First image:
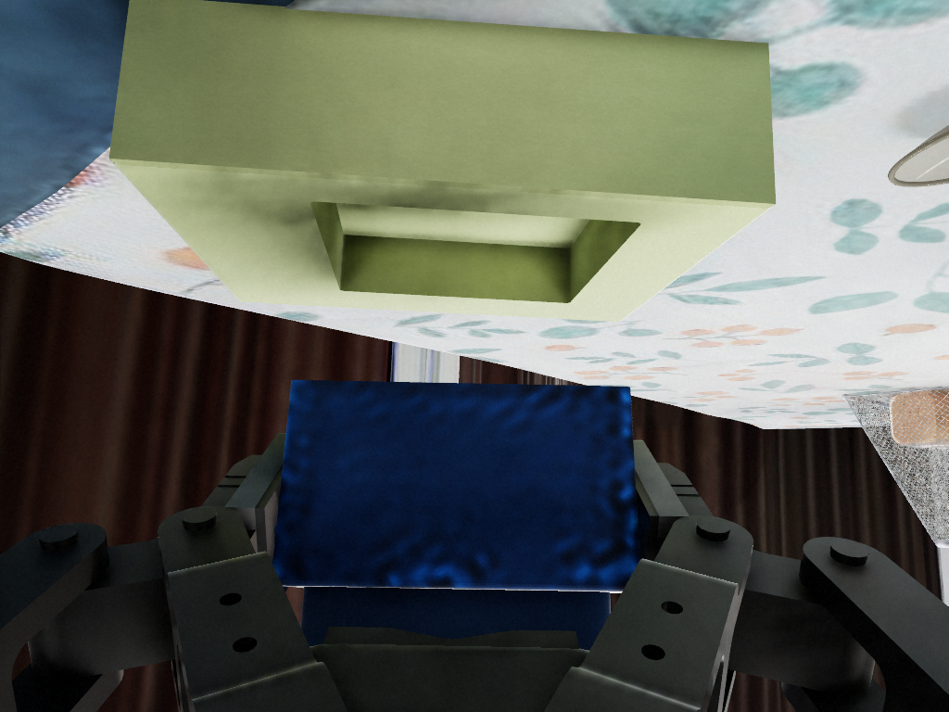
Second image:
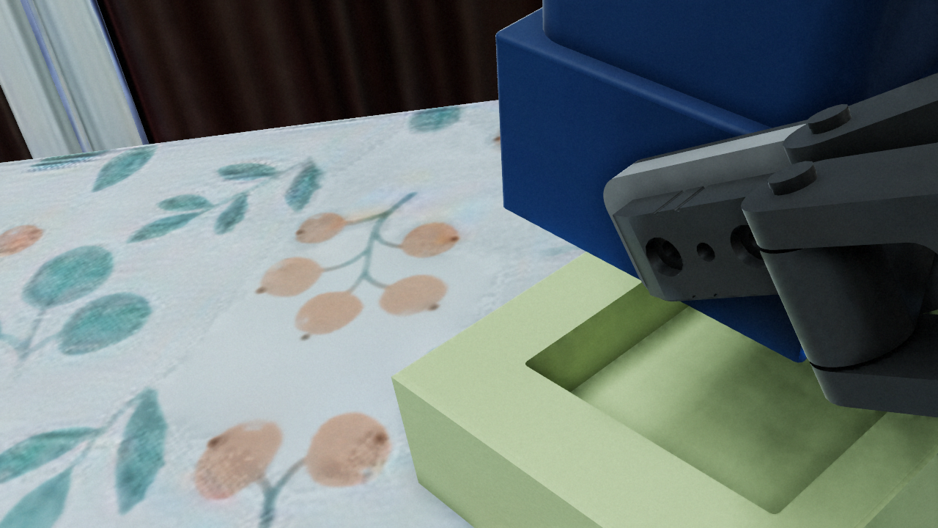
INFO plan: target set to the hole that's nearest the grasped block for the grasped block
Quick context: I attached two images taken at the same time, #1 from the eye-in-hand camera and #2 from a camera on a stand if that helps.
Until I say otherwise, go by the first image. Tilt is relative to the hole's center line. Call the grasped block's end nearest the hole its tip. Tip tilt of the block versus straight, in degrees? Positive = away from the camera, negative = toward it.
+9°
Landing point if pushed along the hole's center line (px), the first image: [467, 262]
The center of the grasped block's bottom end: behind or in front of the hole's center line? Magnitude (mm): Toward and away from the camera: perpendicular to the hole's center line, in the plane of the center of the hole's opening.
0 mm
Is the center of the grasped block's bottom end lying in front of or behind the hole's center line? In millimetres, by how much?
0 mm
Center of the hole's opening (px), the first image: [465, 262]
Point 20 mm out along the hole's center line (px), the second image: [738, 270]
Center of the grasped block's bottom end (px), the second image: [738, 193]
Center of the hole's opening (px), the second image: [739, 349]
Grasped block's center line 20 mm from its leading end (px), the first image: [459, 513]
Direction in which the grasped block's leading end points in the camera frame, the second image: [0.06, 0.76, 0.64]
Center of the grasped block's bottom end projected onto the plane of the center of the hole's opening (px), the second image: [740, 350]
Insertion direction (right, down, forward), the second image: [0.16, 0.82, 0.55]
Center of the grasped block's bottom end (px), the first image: [461, 423]
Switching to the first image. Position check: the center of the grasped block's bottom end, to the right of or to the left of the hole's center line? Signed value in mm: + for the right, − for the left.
0
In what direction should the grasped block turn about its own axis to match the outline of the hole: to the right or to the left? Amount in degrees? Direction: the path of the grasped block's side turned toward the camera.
5° right
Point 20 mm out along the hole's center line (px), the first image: [462, 345]
